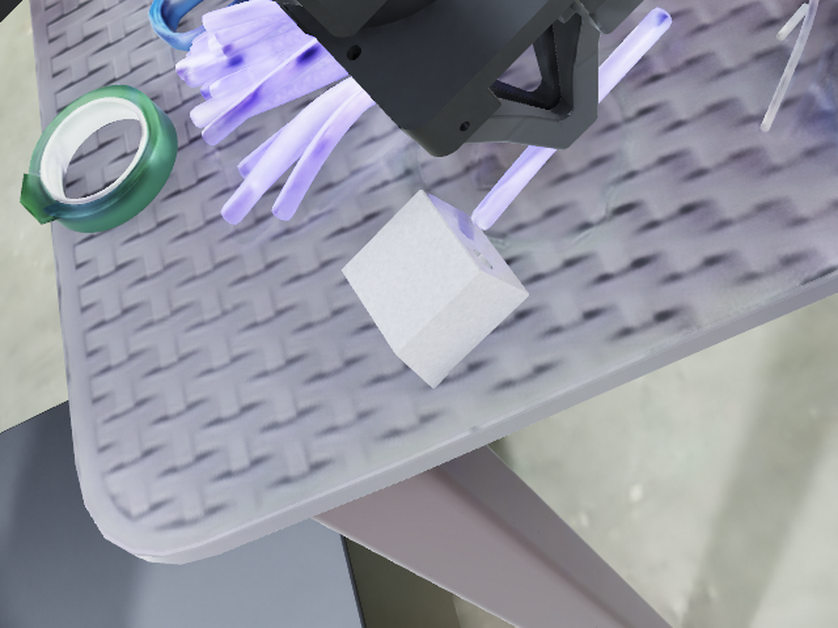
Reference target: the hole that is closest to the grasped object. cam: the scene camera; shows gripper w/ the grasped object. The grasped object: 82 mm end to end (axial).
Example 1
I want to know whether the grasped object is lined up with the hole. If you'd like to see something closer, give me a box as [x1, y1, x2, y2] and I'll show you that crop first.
[390, 140, 580, 330]
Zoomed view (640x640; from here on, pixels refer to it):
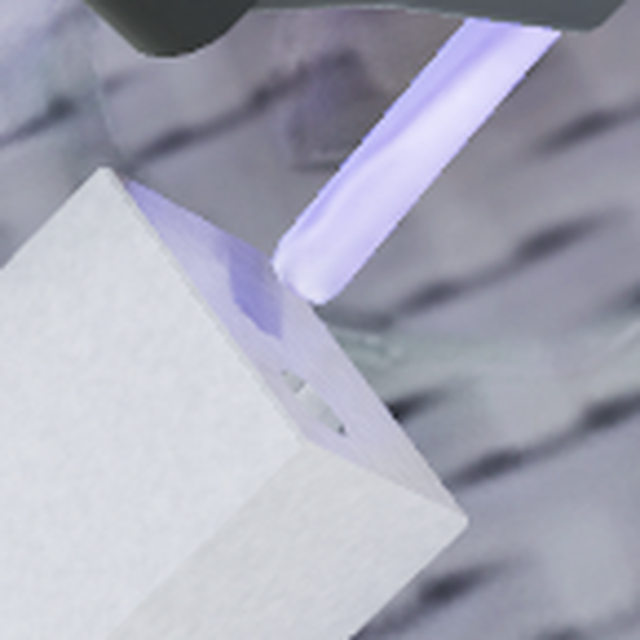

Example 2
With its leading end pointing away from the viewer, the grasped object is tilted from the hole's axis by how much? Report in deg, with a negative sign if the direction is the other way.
-5

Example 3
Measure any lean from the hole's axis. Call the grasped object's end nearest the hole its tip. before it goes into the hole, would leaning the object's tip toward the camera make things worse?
yes

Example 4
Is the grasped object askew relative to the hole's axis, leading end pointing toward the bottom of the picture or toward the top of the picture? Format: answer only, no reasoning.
Down

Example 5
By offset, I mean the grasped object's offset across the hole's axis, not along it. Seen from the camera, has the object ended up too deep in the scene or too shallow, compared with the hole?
Too deep

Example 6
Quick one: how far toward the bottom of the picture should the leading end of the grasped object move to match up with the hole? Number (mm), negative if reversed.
8.5

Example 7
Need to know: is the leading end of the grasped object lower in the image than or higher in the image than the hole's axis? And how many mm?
8.5 mm higher
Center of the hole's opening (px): (313, 402)
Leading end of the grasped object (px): (290, 289)
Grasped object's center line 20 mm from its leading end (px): (441, 119)
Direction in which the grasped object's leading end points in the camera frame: [-0.65, 0.73, 0.20]
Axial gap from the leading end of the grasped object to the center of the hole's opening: 4.8 mm
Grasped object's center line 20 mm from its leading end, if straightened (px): (450, 130)
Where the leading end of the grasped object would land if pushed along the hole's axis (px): (252, 326)
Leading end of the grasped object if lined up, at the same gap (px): (351, 364)
